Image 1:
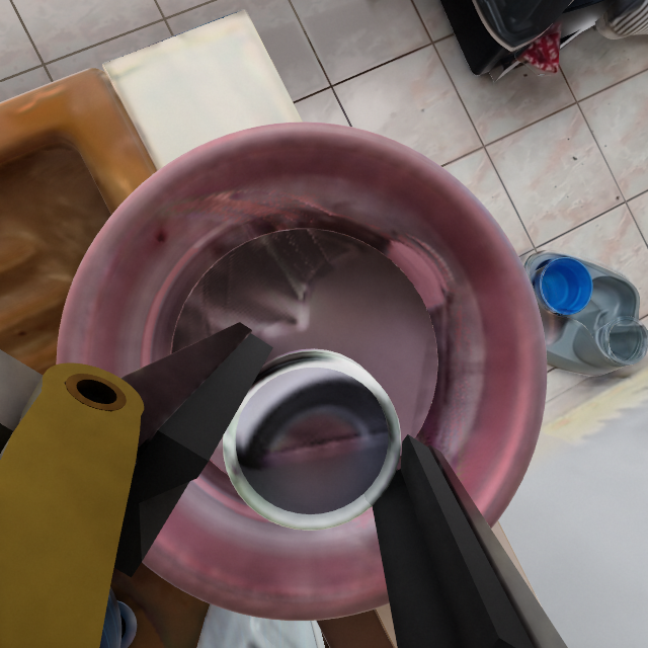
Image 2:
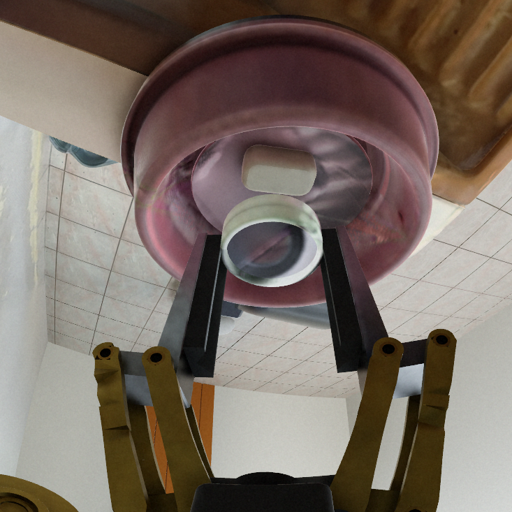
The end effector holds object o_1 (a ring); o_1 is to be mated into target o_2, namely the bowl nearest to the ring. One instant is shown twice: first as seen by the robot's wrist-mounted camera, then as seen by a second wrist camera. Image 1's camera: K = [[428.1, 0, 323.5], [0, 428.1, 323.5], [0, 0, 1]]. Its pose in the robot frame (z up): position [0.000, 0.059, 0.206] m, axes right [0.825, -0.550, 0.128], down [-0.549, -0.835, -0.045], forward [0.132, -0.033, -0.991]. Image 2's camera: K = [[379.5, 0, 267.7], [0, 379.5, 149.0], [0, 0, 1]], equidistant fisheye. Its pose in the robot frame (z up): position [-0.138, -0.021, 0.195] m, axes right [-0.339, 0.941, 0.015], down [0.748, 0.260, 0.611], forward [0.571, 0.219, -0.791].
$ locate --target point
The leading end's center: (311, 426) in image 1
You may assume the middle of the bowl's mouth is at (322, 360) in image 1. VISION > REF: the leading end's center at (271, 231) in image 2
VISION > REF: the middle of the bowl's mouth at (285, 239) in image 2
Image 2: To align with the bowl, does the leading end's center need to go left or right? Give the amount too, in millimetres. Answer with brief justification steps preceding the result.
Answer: Leading end at (271, 231), bowl at (285, 239)
Gap along the axis ≈ 9.8 mm
Pushed straight in, it lands at (271, 217)
Its miss has a component of 13.2 px left
Scale that way ≈ 1.9 px/mm
Offset = 13.2 / 1.9 = 6.9 mm
Answer: right, 6.9 mm
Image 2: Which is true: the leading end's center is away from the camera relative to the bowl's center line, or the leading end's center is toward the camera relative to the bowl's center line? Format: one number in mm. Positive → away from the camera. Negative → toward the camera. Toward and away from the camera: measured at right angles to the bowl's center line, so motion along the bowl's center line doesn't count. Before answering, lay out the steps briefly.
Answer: Leading end at (271, 231), bowl at (285, 239)
Gap along the axis ≈ 9.8 mm
Pushed straight in, it lands at (271, 217)
Its miss has a component of 23.2 px toward the camera
Scale that way ≈ 1.22 px/mm
Offset = 23.2 / 1.22 = 19.0 mm
Answer: -19.0
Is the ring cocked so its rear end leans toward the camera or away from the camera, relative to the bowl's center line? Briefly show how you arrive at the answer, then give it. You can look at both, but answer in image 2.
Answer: If it were straight, the ring would be seen about 50° from end-on
It's seen about 43° from end-on
Its rear end leans 50 - 43 = 7° toward the camera, so its leading end points away from the camera
Answer: toward
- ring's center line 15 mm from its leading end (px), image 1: (313, 443)
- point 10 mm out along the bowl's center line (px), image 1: (326, 361)
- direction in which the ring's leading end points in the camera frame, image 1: [-0.07, -0.07, 1.00]
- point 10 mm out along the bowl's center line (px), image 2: (286, 254)
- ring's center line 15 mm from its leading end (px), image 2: (272, 253)
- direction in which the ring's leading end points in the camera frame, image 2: [0.00, -0.51, 0.86]
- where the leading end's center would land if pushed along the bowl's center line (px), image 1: (308, 420)
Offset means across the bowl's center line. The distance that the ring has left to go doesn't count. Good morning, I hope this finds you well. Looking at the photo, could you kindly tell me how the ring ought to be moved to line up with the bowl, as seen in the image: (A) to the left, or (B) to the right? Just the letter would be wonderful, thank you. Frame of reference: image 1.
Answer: B
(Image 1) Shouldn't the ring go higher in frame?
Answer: Yes
